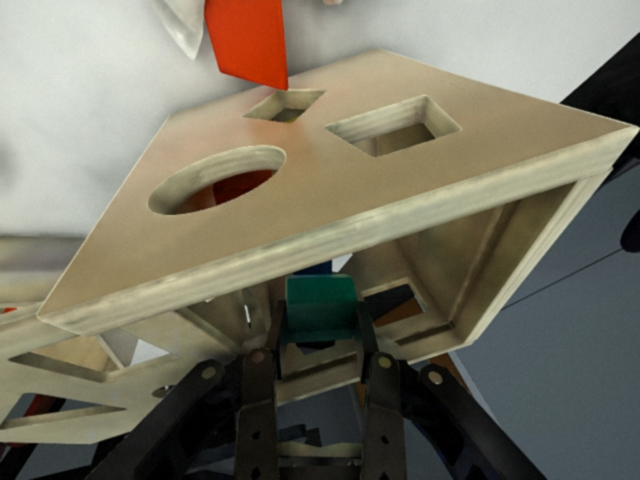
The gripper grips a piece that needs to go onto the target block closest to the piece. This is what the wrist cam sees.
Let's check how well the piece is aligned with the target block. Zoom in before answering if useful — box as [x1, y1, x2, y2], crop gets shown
[240, 190, 400, 350]
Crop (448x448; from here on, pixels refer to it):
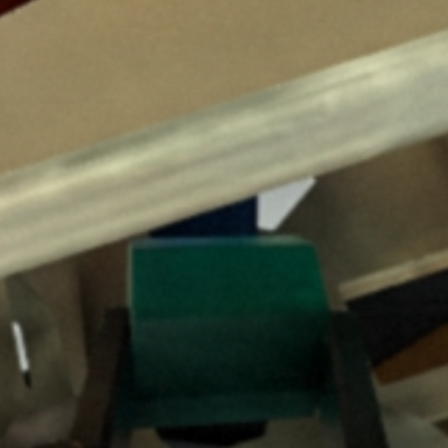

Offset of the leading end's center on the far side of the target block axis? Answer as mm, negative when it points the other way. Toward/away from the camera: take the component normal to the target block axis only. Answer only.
0.1

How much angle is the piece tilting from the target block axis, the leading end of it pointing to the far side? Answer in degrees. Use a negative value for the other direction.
-1

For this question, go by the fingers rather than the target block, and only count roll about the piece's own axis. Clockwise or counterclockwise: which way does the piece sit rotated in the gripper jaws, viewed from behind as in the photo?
Clockwise

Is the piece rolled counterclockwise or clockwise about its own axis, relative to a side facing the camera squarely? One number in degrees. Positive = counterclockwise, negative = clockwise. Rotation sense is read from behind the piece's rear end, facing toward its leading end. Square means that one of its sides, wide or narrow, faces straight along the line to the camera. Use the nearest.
-10

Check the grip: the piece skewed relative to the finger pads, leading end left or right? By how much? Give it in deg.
8° left

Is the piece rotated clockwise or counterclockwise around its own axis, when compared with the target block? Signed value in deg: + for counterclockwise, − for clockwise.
-8

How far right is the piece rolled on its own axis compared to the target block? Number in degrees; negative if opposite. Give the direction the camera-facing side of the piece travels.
8

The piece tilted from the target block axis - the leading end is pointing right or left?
Right

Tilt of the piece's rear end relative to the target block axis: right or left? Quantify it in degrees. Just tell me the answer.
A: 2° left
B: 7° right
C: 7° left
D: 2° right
C
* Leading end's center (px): (210, 255)
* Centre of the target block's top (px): (204, 219)
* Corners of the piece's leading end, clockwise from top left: (128, 234), (297, 231), (283, 273), (127, 278)
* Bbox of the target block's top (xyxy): [140, 169, 260, 263]
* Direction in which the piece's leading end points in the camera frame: [-0.11, -0.73, 0.68]
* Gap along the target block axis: 11.2 mm
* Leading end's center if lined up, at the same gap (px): (213, 254)
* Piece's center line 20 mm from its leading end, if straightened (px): (229, 327)
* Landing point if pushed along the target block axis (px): (201, 219)
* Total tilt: 7°
